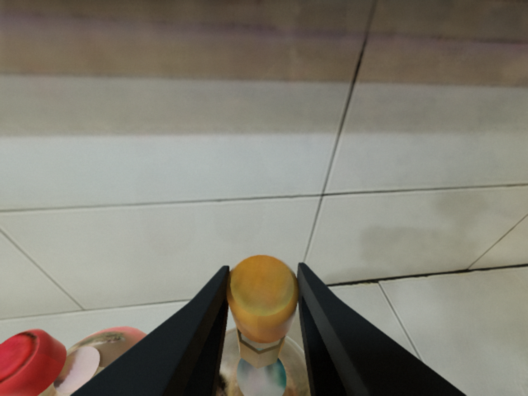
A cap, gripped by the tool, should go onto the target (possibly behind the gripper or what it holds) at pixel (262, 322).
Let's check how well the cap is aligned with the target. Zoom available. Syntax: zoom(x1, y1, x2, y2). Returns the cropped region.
zoom(190, 230, 340, 380)
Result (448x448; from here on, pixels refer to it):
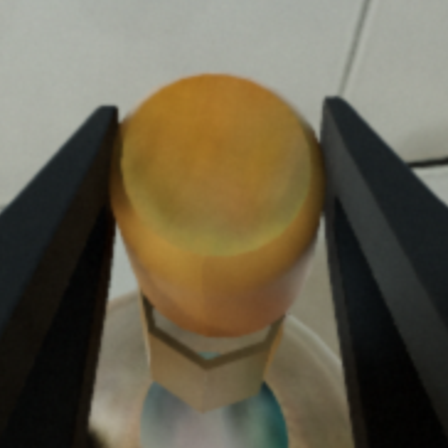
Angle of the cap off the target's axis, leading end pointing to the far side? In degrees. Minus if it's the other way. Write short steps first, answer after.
Leading end at (220, 230)
20 mm back along its center line: (224, 181)
If it were straight, that would be at (226, 175)
The difference has a component of 6.4 px to the near side
At about 5.97 px/mm, that's 6.4 / 5.97 = 1.1 mm
Its rear end leans asin(1.1 / 20) = 3° that way, so its leading end points to the far side
Answer: 3
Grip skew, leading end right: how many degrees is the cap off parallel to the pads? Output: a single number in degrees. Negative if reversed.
-2
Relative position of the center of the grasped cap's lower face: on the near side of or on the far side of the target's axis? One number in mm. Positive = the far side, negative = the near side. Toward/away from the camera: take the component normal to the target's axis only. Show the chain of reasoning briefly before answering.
Leading end at (220, 230), target at (216, 275)
Gap along the axis ≈ 3.3 mm
Pushed straight on, it lands at (219, 238)
Its miss has a component of 36.8 px to the far side
Scale that way ≈ 5.81 px/mm
Offset = 36.8 / 5.81 = 6.3 mm
Answer: 6.3
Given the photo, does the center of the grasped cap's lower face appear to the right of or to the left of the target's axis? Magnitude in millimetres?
0.0 mm
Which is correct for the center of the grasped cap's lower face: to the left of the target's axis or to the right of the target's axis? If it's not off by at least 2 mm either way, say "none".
none
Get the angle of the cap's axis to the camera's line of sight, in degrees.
21
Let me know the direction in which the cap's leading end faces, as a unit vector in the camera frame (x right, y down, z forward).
[-0.03, 0.72, 0.69]
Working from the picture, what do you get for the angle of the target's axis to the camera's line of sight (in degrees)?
21
